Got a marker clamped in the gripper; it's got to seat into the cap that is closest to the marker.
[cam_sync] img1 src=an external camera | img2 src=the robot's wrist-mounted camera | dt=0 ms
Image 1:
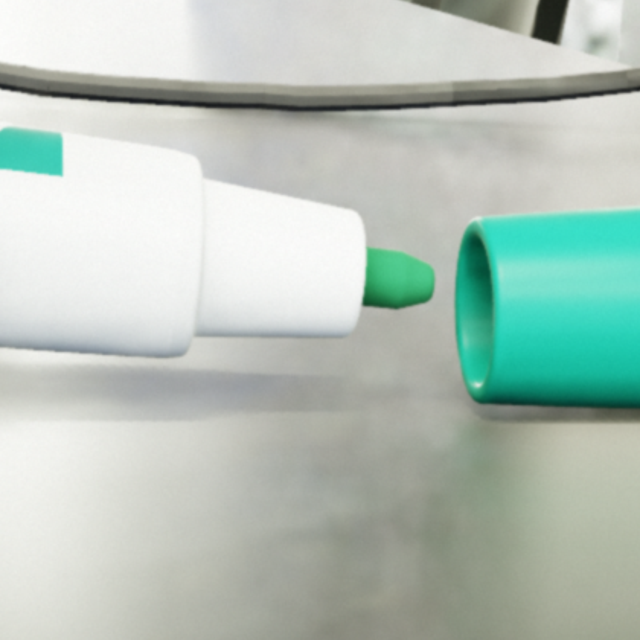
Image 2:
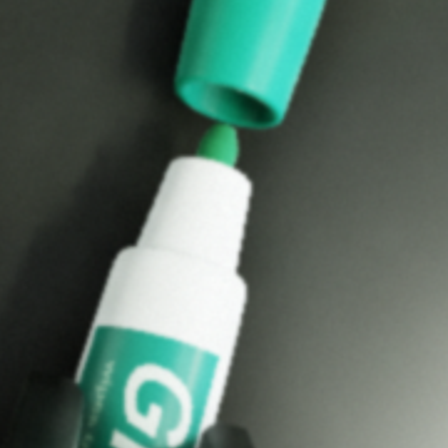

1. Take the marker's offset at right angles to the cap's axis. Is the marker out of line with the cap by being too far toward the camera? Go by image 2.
Yes
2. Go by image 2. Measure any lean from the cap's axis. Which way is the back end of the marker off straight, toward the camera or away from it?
Toward the camera, by 4.9°.
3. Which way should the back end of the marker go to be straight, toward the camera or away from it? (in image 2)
Away from the camera, by 4.9°.
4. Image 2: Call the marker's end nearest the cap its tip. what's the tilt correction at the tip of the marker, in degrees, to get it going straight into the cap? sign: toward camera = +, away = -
+4.9°
